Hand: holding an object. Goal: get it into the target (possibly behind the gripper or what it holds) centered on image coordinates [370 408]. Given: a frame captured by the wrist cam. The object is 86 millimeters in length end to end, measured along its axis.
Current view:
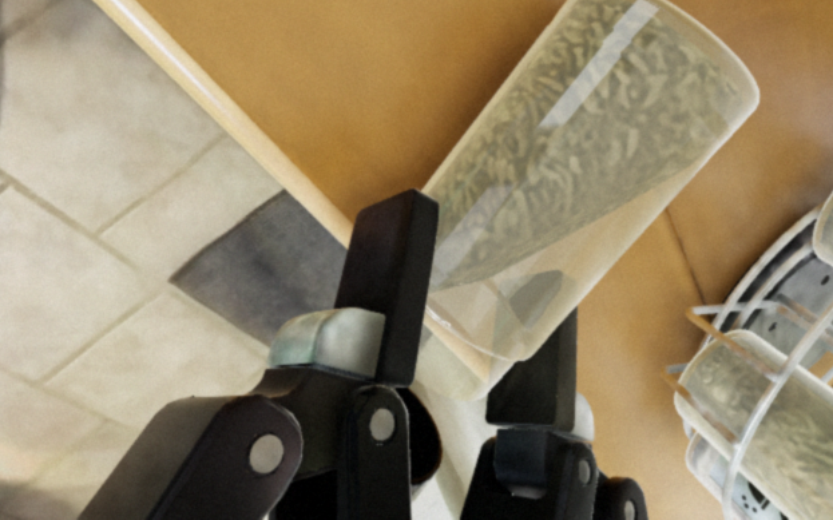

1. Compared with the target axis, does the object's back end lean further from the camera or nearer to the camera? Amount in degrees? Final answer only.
Nearer, 2.7°

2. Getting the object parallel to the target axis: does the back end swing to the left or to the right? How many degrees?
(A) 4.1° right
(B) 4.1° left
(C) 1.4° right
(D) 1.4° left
B

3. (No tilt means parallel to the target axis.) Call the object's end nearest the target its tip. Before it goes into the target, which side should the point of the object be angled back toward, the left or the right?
It should be angled back toward the right.

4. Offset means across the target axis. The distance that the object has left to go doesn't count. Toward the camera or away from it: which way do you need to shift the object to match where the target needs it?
Away

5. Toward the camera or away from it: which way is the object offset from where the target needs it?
Toward
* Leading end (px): [425, 333]
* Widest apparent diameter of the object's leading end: 168 px
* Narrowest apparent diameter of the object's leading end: 73 px
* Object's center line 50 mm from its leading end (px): [559, 172]
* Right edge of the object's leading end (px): [489, 388]
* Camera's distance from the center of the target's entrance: 14.9 cm
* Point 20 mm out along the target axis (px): [412, 349]
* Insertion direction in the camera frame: [-0.56, 0.81, 0.17]
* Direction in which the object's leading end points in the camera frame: [-0.60, 0.77, 0.22]
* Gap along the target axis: 27 mm
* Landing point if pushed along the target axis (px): [366, 416]
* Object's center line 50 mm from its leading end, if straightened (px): [546, 162]
